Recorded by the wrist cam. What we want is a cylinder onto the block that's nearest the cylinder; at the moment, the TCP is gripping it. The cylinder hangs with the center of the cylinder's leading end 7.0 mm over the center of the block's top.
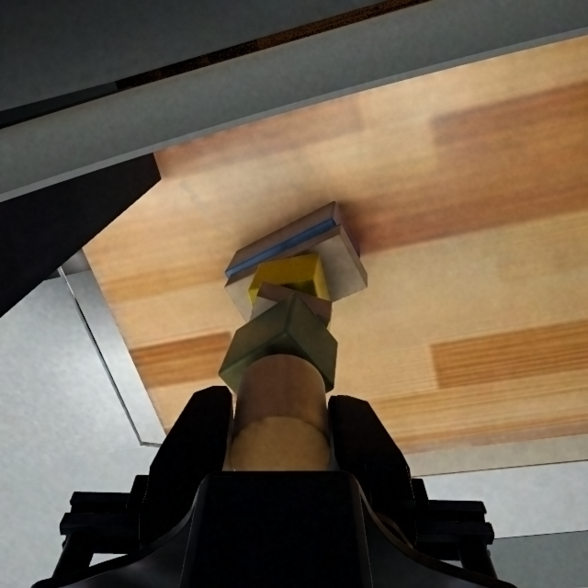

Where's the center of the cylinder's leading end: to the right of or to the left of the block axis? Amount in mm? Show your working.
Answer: Leading end at (281, 390), block at (275, 382)
Gap along the axis ≈ 7.0 mm
Pushed straight on, it lands at (284, 377)
Its miss has a component of 7.9 px to the right
Scale that way ≈ 2.99 px/mm
Offset = 7.9 / 2.99 = 2.6 mm
Answer: right, 2.6 mm

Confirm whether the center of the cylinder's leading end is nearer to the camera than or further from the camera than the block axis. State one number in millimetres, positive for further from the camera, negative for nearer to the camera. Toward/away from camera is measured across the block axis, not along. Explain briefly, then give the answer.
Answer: Leading end at (281, 390), block at (275, 382)
Gap along the axis ≈ 7.0 mm
Pushed straight on, it lands at (284, 377)
Its miss has a component of 6.7 px nearer to the camera
Scale that way ≈ 2.47 px/mm
Offset = 6.7 / 2.47 = 2.7 mm
Answer: -2.7

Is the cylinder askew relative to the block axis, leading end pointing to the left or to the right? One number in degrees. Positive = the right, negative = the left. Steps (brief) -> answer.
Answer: Leading end at (281, 390)
30 mm back along its center line: (280, 454)
If it were straight, that would be at (267, 453)
The difference has a component of 13.2 px to the right
At about 3.63 px/mm, that's 13.2 / 3.63 = 3.6 mm
Its rear end leans asin(3.6 / 30) = 7° that way, so its leading end points to the left
Answer: -7

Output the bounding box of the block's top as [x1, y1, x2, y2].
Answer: [215, 330, 335, 429]

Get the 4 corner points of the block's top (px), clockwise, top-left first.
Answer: (215, 374), (285, 330), (335, 389), (265, 429)

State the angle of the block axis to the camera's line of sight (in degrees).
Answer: 36 degrees

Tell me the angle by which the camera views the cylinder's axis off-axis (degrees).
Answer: 36 degrees
